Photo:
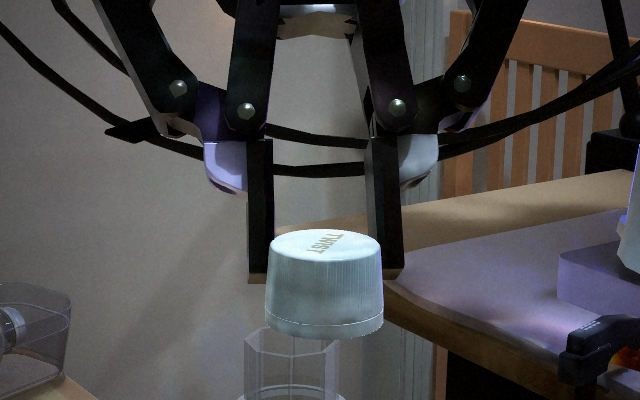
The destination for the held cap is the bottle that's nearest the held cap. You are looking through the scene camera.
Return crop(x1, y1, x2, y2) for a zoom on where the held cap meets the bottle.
crop(160, 100, 460, 400)
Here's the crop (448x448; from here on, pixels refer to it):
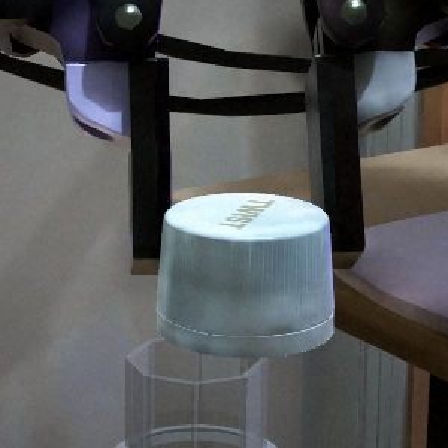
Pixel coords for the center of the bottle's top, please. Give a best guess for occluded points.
x=197, y=358
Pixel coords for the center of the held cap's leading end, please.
x=245, y=327
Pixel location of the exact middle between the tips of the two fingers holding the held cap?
x=244, y=266
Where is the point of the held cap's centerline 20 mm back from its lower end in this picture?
x=247, y=222
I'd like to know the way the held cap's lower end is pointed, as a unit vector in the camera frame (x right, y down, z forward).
[-0.02, 0.97, 0.26]
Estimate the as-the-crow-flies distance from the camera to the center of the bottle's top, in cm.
38.0 cm
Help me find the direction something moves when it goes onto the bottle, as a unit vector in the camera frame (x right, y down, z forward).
[-0.01, 0.97, 0.26]
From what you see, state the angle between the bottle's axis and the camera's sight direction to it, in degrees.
69 degrees
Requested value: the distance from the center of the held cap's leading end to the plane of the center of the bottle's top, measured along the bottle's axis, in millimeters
9.9 mm
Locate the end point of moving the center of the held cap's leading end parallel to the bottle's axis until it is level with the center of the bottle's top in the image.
x=244, y=378
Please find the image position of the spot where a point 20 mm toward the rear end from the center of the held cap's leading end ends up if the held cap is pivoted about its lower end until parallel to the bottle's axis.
x=246, y=222
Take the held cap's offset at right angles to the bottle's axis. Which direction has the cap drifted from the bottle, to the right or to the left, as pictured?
It has drifted to the right.
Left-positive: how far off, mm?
-8.7 mm
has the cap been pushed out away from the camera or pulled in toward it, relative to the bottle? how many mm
pulled in toward the camera, 10.0 mm
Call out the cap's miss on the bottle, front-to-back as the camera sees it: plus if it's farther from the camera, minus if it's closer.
-10.0 mm
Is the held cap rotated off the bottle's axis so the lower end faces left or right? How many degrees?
0 degrees
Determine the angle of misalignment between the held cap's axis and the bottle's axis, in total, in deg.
0 degrees
